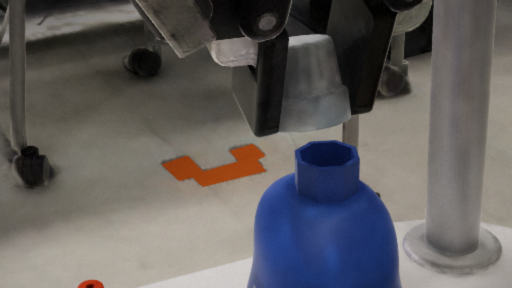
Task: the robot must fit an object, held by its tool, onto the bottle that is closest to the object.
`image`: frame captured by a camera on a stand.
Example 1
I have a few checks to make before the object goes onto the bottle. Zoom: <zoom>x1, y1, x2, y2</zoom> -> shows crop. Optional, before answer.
<zoom>170, 0, 440, 270</zoom>
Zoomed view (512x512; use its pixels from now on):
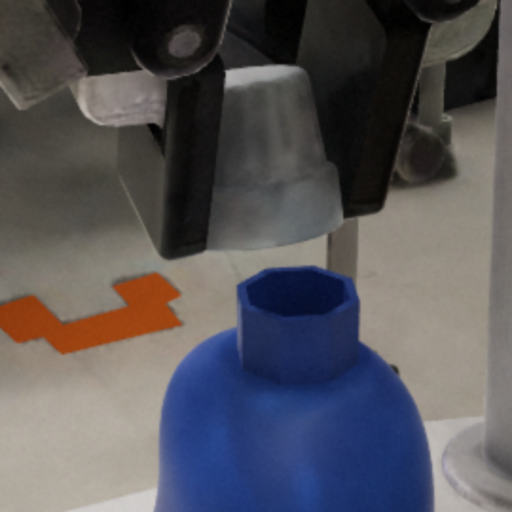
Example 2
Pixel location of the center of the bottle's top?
[298, 292]
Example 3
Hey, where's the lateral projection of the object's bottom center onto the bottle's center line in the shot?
[298, 211]
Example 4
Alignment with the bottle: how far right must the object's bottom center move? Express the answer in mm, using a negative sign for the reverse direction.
5.6
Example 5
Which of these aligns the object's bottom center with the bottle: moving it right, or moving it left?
Right
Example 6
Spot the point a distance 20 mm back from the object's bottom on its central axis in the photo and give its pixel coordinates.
[243, 99]
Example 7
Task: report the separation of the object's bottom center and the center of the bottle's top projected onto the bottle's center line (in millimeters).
13.9 mm
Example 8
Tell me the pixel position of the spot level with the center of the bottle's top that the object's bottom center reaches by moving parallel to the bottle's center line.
[261, 314]
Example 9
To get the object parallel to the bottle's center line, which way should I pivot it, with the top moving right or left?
Right
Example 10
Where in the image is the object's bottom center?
[261, 232]
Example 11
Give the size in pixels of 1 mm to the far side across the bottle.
2.9
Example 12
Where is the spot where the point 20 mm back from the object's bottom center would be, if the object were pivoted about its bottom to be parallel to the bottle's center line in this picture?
[261, 106]
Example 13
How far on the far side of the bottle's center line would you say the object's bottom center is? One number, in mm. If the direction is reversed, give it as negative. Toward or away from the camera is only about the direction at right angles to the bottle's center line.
-7.6
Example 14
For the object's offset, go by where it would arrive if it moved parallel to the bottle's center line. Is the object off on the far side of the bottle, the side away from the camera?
No
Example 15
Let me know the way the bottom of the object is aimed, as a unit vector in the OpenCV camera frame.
[0.14, 0.96, 0.23]
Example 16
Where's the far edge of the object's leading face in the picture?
[264, 214]
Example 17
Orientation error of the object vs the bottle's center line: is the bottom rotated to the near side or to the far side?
Near side
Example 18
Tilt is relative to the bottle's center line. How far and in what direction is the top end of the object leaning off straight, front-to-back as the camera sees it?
12.6° away from the camera
